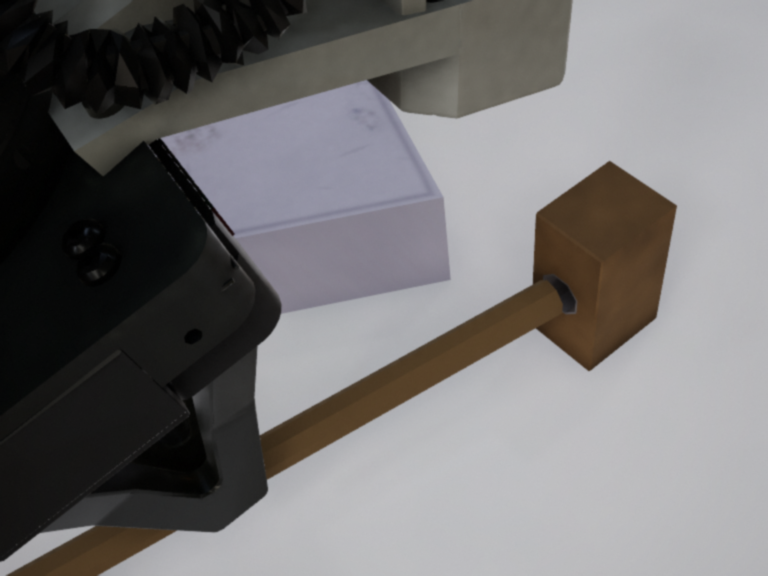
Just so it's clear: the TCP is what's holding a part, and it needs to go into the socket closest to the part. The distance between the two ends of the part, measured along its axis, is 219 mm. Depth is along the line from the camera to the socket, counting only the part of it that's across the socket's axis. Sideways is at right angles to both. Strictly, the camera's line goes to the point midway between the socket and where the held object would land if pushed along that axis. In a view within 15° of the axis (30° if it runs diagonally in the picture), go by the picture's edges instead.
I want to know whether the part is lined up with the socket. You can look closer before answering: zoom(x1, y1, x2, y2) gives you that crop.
zoom(480, 230, 610, 360)
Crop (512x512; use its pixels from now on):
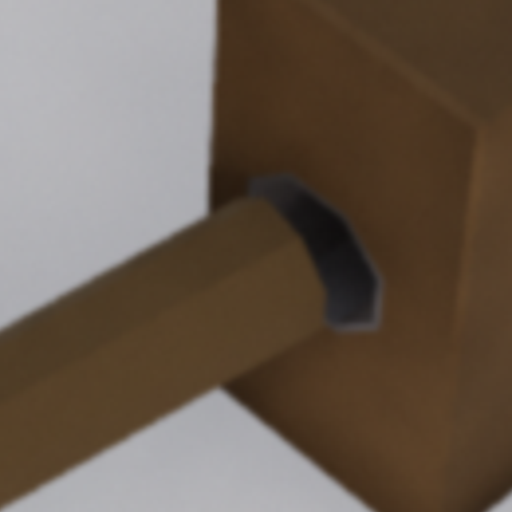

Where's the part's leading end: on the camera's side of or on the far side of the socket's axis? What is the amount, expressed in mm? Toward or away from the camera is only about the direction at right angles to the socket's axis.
camera's side, 1.5 mm

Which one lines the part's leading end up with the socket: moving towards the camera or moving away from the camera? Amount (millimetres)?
away, 1.5 mm

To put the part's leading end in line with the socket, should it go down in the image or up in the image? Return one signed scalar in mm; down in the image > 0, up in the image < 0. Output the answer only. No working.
0.7

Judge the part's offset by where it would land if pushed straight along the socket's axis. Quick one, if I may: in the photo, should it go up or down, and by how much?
Down, 0.7 mm

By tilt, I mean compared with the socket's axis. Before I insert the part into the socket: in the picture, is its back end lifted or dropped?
Lifted

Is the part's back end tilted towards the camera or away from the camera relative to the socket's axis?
away

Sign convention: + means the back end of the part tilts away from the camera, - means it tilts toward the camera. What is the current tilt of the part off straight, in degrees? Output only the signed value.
+6
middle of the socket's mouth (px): (313, 253)
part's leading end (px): (281, 262)
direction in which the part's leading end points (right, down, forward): [0.85, -0.45, 0.26]
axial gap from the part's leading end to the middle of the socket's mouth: 2.9 mm
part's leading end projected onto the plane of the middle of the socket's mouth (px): (315, 236)
